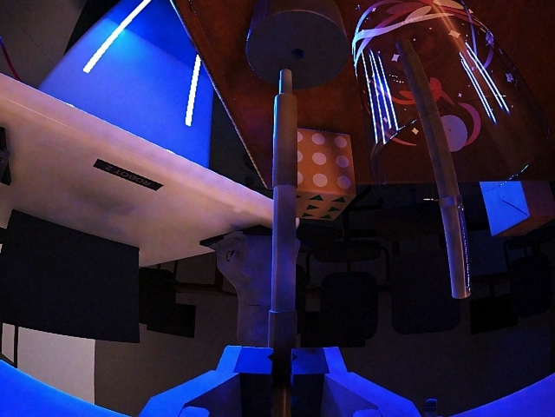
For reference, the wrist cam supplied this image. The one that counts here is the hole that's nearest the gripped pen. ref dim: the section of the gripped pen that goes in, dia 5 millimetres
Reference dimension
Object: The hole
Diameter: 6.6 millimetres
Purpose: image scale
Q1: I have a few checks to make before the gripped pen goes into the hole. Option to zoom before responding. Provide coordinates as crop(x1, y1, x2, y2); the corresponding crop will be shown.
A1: crop(200, 10, 350, 160)
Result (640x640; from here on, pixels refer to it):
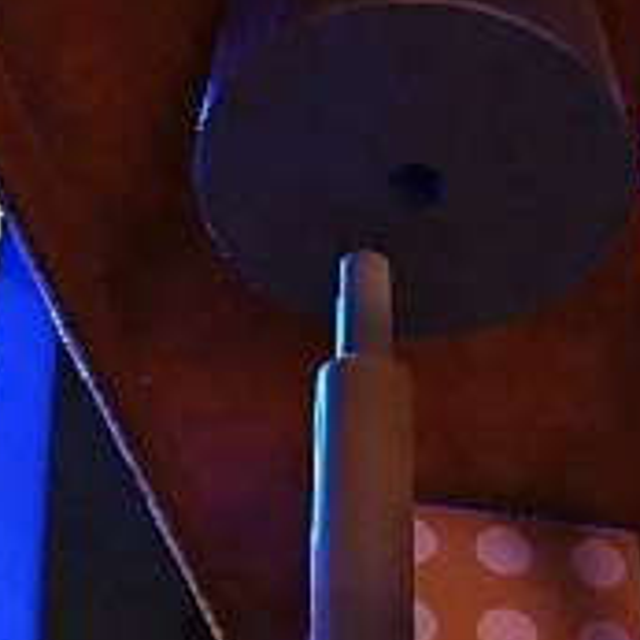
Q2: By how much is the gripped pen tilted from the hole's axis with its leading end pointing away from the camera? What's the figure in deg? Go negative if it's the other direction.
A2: -9
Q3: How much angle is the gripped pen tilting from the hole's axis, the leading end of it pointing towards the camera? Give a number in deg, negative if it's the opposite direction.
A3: 9
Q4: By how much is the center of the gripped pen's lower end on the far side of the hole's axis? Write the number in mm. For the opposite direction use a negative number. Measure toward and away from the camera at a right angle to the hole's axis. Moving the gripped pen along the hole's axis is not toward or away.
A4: -4
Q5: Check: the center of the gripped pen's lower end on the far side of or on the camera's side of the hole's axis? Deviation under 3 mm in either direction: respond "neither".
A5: camera's side
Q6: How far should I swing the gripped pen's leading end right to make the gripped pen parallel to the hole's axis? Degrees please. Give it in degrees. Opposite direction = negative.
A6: 0
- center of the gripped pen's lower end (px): [365, 263]
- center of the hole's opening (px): [415, 187]
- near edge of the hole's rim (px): [415, 163]
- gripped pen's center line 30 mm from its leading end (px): [363, 526]
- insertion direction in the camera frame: [0.03, -0.93, 0.37]
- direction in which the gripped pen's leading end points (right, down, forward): [0.02, -0.98, 0.22]
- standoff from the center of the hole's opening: 19 mm
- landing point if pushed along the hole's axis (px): [367, 155]
